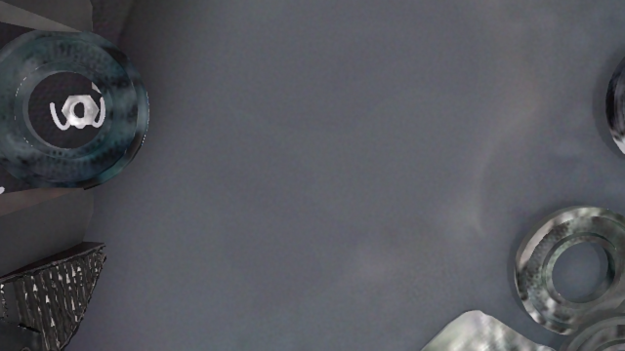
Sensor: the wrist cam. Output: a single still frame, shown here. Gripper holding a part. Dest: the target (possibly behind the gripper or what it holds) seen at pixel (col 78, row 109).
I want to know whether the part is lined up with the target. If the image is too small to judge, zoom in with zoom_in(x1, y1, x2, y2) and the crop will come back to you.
zoom_in(0, 0, 240, 240)
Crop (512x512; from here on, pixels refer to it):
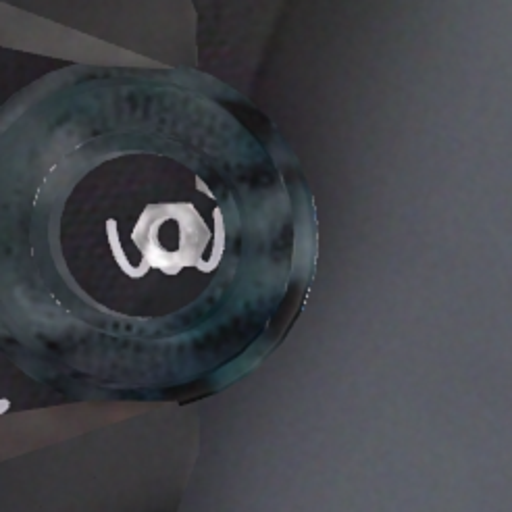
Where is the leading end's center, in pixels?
[146, 235]
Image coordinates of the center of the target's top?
[166, 233]
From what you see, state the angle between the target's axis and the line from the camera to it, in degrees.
14.9°
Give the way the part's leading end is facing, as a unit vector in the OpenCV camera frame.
[-0.14, -0.08, 0.99]
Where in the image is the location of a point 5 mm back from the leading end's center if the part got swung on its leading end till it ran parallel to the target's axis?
[135, 235]
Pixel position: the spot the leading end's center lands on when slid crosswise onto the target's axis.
[159, 233]
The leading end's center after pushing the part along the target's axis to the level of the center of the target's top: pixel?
[153, 236]
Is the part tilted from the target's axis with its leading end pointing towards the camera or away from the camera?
Away
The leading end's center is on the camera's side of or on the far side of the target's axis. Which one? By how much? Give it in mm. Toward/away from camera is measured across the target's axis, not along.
Far side, 1.8 mm
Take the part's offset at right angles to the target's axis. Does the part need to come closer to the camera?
Yes.
